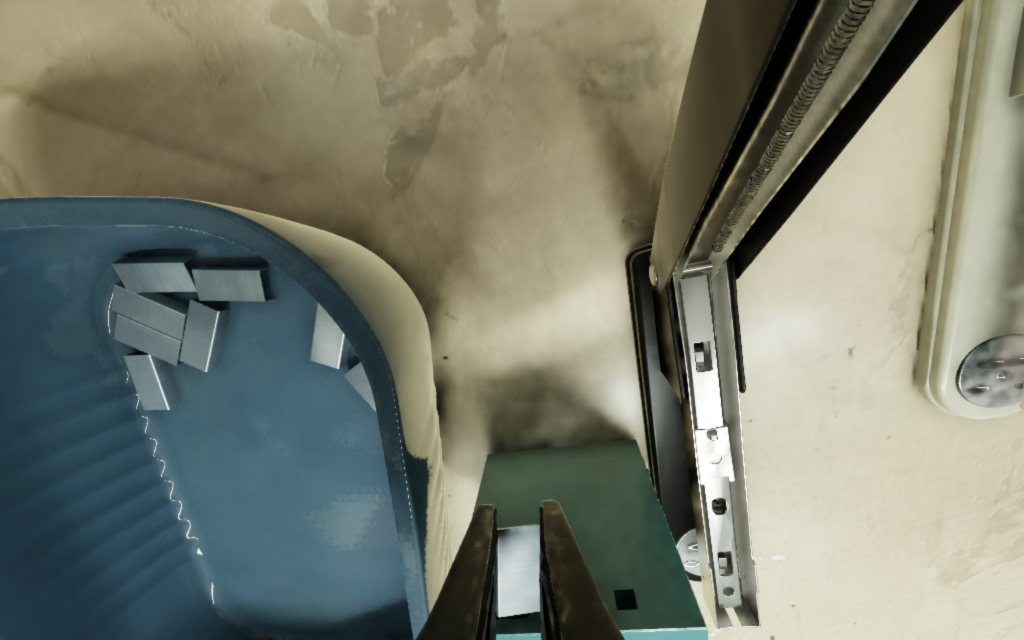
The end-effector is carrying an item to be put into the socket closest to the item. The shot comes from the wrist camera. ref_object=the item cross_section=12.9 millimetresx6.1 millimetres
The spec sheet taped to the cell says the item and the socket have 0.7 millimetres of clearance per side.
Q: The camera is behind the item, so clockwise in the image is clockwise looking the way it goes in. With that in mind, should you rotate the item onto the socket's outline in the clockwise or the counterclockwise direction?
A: Rotate it in the clockwise direction.
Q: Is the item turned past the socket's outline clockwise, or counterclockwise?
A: counterclockwise
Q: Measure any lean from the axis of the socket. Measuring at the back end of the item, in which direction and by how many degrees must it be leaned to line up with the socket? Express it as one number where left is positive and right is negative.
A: +10°
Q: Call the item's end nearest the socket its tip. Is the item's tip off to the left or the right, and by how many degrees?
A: The left, 10°
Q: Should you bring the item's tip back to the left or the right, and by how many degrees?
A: The right, 10°
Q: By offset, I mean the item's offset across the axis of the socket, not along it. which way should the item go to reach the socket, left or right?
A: left
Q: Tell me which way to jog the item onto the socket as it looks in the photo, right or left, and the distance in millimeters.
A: Left, 4.2 millimeters
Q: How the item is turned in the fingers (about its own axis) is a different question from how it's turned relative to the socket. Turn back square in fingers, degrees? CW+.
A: +9°
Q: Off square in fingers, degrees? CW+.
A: -9°
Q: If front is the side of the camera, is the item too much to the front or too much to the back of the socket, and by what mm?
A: Too much to the front, 3.5 mm.
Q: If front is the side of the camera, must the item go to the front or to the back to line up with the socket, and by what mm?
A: To the back, 3.5 mm.
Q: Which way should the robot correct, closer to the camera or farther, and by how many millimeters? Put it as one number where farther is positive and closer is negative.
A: +3.5 mm
